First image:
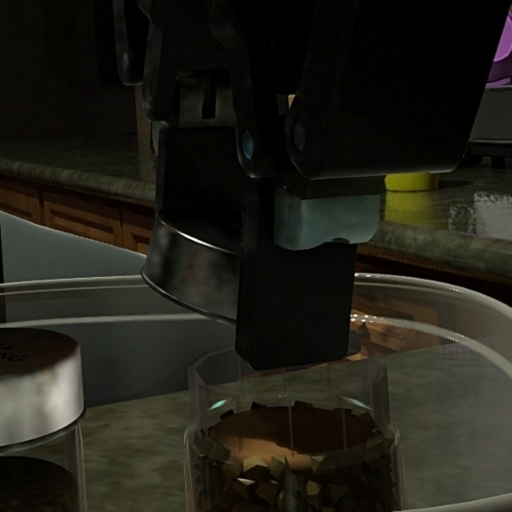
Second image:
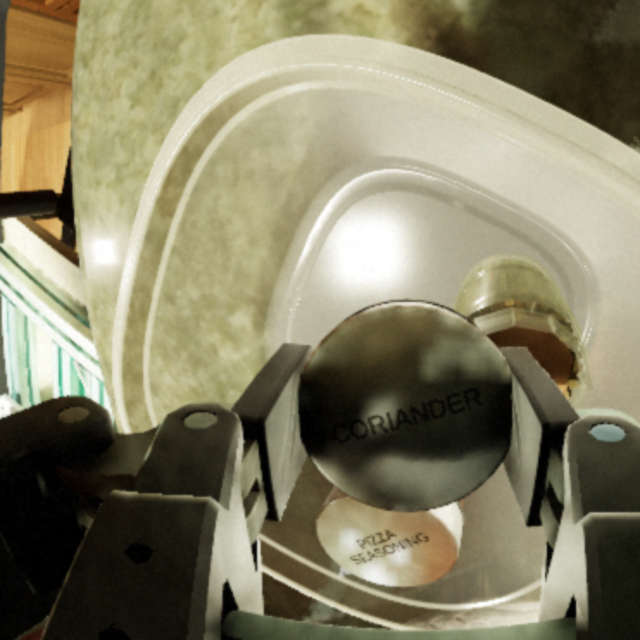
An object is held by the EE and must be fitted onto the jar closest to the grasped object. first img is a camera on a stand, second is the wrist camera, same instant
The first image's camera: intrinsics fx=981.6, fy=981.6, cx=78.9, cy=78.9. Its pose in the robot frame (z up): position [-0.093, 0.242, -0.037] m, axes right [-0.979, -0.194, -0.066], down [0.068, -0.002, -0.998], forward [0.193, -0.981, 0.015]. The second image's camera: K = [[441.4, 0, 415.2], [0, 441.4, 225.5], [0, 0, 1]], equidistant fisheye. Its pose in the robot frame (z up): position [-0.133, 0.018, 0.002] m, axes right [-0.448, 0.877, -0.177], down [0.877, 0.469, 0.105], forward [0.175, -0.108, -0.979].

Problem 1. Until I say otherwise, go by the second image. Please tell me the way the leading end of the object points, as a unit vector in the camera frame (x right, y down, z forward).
[-0.02, 0.13, 0.99]

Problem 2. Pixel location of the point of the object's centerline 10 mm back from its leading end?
x=407, y=410

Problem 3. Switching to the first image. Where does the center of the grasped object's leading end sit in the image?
x=239, y=298

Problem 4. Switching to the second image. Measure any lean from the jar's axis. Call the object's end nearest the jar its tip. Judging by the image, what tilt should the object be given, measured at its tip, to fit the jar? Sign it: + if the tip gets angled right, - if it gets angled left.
9.2°

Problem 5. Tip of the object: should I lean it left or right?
Right.

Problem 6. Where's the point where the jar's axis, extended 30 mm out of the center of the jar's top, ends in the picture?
x=519, y=472

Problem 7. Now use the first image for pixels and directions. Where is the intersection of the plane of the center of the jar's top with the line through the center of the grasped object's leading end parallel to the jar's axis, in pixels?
x=242, y=337

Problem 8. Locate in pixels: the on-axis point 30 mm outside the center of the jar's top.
x=274, y=212

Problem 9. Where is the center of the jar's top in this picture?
x=285, y=367

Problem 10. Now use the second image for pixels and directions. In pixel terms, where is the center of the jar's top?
x=515, y=395

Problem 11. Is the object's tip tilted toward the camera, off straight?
No.

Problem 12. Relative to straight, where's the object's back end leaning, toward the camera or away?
It's leaning toward the camera.

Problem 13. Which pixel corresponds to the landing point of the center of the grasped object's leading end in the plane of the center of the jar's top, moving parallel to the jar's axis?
x=414, y=381

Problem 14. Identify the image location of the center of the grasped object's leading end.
x=407, y=398

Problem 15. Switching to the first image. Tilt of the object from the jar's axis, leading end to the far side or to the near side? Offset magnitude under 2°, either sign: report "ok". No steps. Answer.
Far side

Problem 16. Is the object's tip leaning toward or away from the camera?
It's leaning away from the camera.

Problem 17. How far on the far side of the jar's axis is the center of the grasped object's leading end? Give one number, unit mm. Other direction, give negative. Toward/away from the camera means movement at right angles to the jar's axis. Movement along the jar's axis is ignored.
+23
